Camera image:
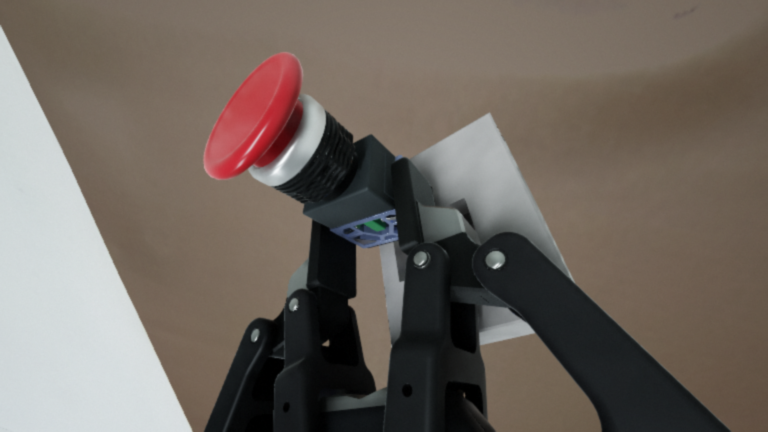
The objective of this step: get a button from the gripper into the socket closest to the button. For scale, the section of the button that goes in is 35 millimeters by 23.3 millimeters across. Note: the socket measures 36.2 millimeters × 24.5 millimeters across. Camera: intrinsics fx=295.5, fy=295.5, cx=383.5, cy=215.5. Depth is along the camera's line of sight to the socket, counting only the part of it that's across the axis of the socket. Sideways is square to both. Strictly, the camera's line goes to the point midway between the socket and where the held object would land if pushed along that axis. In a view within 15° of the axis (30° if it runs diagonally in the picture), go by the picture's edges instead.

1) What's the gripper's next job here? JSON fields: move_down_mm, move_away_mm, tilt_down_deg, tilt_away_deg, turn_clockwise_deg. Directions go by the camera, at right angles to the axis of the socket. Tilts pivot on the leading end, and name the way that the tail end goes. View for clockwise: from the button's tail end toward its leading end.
{"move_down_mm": -0.4, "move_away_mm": -19.9, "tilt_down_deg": 0, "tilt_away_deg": 0, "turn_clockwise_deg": -10}
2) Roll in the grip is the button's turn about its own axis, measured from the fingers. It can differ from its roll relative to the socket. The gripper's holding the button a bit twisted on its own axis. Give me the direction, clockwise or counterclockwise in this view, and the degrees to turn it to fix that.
Counterclockwise, 9°
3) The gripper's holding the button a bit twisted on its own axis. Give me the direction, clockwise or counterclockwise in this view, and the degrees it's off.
Clockwise, 9°
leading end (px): (399,219)
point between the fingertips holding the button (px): (371,192)
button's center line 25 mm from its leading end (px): (364,194)
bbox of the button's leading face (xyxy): [368, 187, 435, 249]
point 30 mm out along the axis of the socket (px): (389,211)
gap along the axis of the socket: 0.0014 m
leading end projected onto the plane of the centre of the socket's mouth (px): (401,220)
